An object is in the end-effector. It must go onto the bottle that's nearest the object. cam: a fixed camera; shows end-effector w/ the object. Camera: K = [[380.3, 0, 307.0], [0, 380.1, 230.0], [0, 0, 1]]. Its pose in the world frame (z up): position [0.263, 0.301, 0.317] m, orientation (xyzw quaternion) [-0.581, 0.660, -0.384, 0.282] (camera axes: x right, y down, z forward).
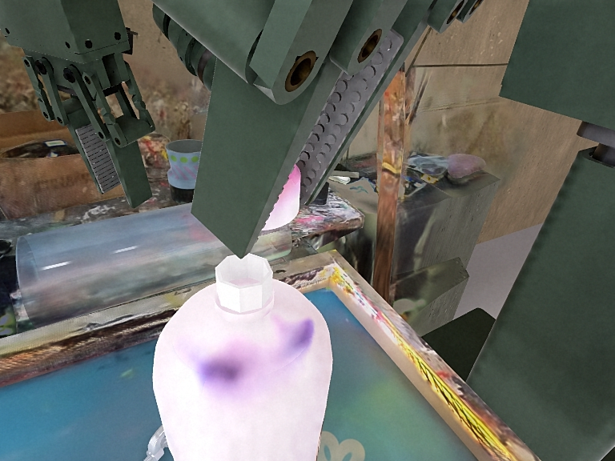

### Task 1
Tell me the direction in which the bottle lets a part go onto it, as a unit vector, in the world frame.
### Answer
[0.00, 0.00, -1.00]
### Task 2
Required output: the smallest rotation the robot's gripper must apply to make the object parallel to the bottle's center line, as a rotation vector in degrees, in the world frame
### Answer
[2, 5, 0]
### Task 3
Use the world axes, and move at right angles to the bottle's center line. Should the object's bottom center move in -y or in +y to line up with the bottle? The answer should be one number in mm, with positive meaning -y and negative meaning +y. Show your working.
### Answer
Move right ≈ -6.4 mm, along [-0.04, -1.00, 0.00]
Move away from the camera ≈ -0.4 mm, along [1.00, -0.04, 0.00]
y: -6.4 × -1.0 + -0.4 × -0.04 = 6.4 mm
=> -6.4
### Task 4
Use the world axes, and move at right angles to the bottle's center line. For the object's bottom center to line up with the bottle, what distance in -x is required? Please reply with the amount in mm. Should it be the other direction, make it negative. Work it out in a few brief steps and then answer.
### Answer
Move right ≈ -6.4 mm, along [-0.04, -1.00, 0.00]
Move away from the camera ≈ -0.4 mm, along [1.00, -0.04, 0.00]
x: -6.4 × -0.04 + -0.4 × 1.0 = -0.1 mm
=> 0.1
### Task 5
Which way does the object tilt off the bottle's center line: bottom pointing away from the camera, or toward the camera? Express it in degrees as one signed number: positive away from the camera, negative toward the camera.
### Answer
5
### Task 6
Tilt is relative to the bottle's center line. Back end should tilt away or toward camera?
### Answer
away
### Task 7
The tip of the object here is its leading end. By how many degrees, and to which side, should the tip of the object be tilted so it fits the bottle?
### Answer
2° to the left
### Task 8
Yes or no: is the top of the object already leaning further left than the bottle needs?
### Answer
yes
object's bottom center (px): [260, 207]
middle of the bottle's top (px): [244, 269]
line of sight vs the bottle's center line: 51 deg
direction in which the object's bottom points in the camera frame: [-0.05, 0.78, 0.63]
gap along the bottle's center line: 28.2 mm
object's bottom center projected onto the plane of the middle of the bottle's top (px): [260, 268]
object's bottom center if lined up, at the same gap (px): [242, 207]
